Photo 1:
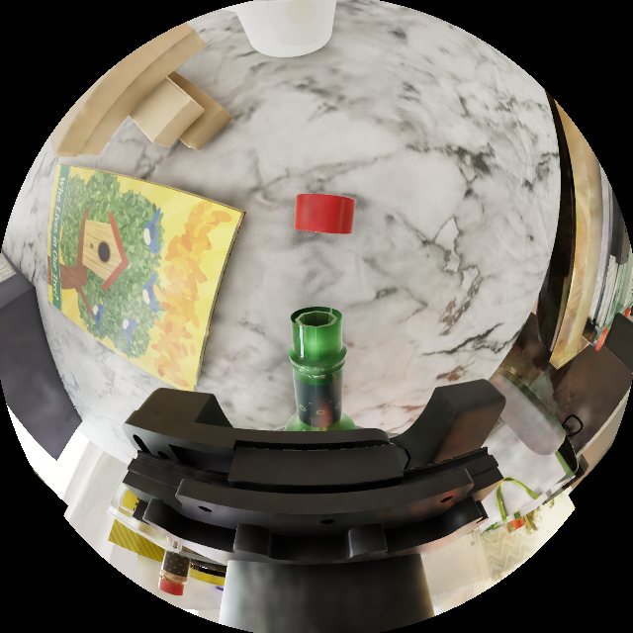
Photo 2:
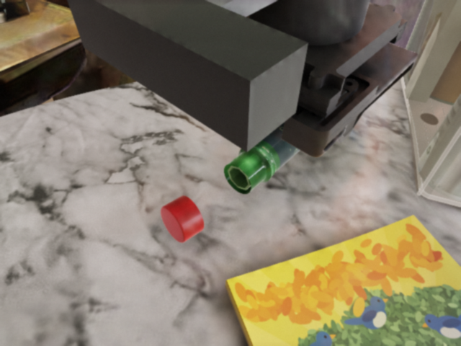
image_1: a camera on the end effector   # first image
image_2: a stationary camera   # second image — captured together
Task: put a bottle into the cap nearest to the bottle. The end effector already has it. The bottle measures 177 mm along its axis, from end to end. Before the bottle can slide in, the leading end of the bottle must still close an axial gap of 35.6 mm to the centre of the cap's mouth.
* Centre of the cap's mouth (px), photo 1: (323, 230)
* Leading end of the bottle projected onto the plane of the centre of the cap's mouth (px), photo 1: (323, 231)
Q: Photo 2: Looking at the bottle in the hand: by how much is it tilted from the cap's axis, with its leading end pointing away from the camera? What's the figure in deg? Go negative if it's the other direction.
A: 0
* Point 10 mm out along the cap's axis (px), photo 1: (321, 253)
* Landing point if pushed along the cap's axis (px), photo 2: (191, 206)
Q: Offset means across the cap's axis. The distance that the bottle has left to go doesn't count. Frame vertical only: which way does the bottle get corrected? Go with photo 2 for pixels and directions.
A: Toward the bottom
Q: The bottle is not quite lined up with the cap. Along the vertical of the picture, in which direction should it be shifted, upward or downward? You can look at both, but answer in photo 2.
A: Downward
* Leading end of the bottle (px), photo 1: (316, 315)
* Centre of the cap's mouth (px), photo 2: (191, 213)
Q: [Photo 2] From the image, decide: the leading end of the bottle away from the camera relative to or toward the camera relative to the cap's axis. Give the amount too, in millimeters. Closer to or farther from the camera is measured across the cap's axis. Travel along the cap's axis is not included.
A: 5 mm toward
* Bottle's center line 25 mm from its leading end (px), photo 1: (318, 363)
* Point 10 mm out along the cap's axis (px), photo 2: (204, 205)
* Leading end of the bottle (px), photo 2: (237, 179)
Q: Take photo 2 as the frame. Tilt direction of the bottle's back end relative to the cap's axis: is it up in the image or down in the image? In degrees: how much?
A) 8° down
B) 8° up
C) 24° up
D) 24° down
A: B
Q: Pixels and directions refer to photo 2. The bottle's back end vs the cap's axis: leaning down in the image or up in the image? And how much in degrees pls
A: 8° up
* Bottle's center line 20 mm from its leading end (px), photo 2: (257, 162)
